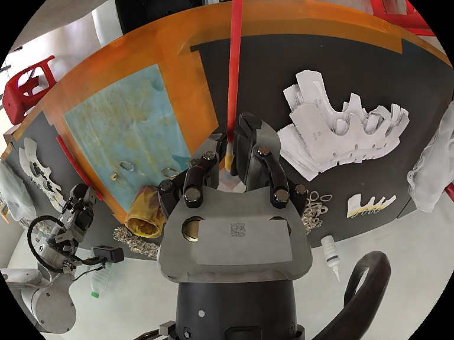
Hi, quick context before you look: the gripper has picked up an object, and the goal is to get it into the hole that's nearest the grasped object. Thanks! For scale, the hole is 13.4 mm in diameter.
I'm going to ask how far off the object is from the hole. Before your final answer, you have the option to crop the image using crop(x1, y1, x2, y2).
crop(180, 120, 280, 220)
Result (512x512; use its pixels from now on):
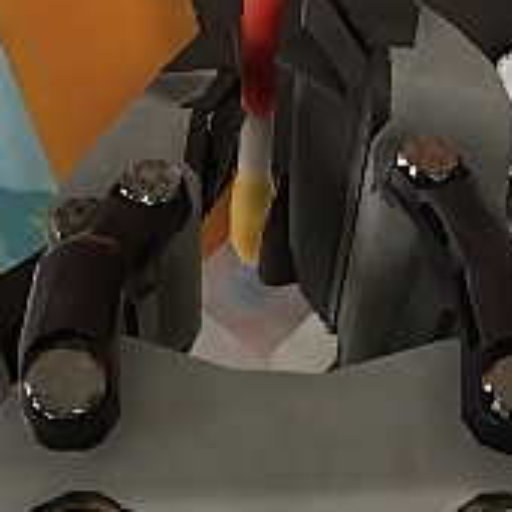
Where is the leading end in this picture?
x=250, y=265
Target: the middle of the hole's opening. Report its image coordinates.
x=249, y=291
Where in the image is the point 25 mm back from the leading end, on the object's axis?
x=254, y=193
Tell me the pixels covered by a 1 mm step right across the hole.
4.3
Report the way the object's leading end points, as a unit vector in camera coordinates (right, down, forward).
[-0.02, 0.61, 0.80]
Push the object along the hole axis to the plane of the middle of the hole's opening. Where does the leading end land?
x=250, y=278
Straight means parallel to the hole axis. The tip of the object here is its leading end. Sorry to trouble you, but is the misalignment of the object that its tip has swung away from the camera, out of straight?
No
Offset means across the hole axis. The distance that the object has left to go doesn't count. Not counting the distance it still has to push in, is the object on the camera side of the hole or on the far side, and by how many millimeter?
On the far side, 3.4 mm.
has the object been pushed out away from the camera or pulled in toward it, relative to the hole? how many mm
pushed out away from the camera, 3.4 mm
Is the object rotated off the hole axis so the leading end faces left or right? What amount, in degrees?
0.7° left
